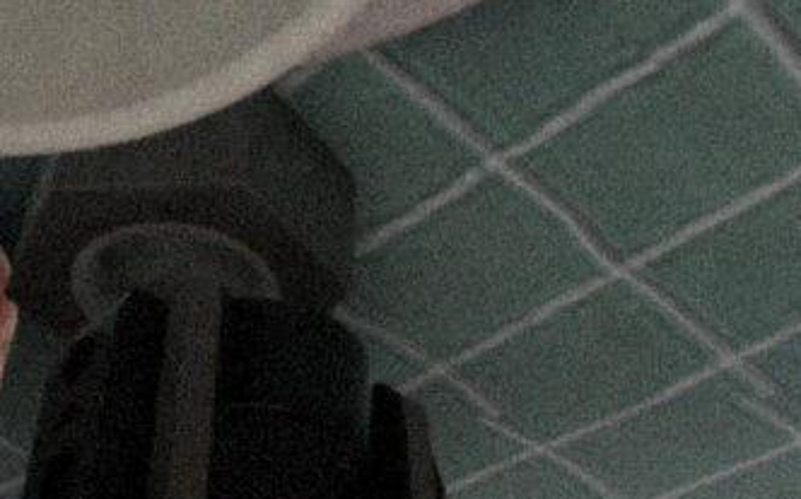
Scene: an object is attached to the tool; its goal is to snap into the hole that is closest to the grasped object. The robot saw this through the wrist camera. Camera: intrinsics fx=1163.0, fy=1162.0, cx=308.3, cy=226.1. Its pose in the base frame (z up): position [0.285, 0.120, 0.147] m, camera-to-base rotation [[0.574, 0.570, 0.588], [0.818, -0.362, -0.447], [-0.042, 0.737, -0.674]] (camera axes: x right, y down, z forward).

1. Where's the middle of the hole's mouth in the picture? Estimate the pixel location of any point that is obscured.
[175, 293]

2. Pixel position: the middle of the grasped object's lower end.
[261, 365]

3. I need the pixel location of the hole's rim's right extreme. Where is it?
[269, 304]

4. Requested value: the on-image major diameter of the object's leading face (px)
221 px

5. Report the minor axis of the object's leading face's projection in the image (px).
128 px

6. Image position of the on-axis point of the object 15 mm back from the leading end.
[252, 459]

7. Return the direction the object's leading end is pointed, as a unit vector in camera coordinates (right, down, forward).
[0.05, -0.74, 0.67]

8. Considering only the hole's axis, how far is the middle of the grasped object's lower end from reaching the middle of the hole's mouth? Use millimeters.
27.3 mm

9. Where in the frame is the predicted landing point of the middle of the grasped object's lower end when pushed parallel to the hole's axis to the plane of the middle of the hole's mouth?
[273, 221]

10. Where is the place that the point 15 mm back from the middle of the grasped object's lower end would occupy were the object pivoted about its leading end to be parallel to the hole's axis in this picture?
[253, 459]

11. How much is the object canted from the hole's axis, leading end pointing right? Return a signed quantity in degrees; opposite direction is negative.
0

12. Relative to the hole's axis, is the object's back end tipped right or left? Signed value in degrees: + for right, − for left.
0

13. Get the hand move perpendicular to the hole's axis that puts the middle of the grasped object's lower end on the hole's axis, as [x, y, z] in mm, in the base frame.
[5.6, -24.4, 0.0]

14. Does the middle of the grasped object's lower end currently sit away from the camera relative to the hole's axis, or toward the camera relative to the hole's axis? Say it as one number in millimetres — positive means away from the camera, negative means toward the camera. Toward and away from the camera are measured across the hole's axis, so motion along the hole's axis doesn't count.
-20.6

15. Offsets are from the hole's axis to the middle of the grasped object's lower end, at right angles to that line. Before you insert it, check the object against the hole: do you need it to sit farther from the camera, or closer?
Farther

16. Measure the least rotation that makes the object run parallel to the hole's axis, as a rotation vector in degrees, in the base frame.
[0, 0, 0]

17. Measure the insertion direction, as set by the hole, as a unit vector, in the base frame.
[0.00, 0.00, -1.00]

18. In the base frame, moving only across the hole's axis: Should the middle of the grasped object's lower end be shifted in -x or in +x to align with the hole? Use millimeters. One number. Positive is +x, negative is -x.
5.6

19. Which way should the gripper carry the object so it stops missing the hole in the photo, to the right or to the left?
It should carry it to the left.

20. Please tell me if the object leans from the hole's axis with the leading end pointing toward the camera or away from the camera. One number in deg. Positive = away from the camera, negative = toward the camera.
0
